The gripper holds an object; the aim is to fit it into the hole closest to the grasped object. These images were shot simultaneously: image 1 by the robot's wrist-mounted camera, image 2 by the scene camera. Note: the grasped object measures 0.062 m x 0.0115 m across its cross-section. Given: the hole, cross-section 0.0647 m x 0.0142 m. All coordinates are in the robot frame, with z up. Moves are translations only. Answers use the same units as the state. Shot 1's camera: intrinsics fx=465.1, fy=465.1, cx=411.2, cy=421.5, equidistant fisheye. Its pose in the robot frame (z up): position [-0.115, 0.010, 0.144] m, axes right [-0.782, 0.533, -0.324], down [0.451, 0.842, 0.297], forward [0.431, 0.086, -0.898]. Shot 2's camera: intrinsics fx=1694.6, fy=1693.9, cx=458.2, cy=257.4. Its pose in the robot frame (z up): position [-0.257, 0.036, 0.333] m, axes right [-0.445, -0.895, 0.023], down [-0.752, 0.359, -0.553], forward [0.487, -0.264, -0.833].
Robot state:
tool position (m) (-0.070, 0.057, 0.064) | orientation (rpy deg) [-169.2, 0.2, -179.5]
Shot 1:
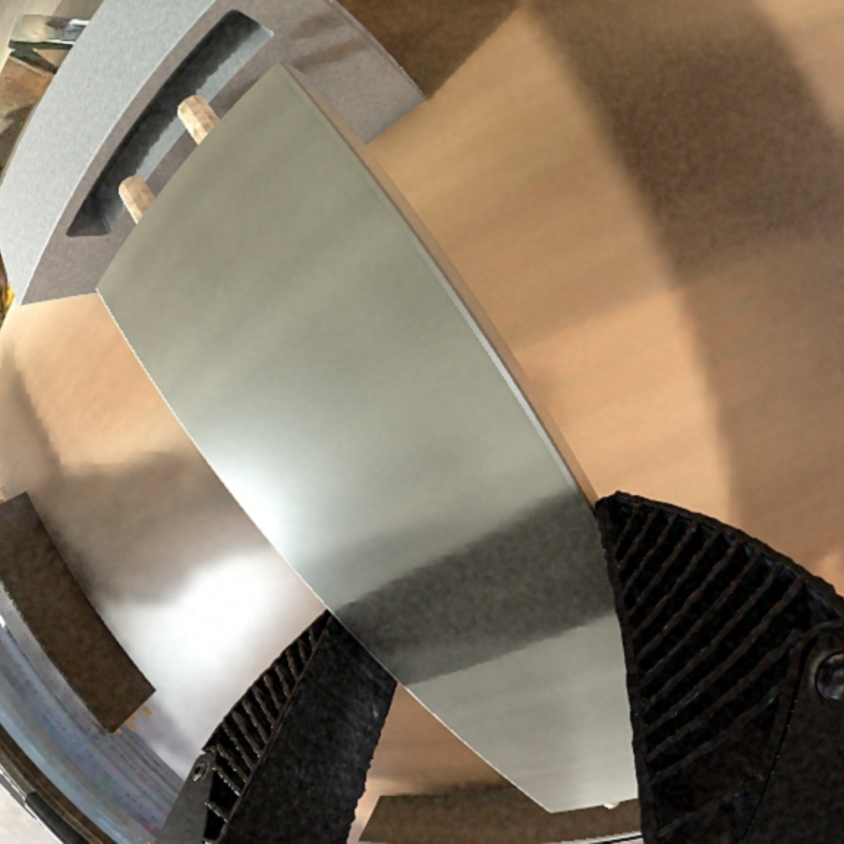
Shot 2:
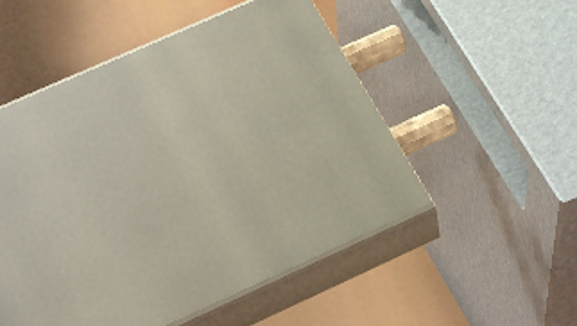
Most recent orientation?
[-169.2, 0.2, -179.5]
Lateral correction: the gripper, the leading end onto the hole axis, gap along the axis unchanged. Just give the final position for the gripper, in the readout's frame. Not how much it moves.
(-0.068, 0.057, 0.061)
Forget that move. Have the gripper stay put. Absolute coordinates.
(-0.070, 0.057, 0.064)
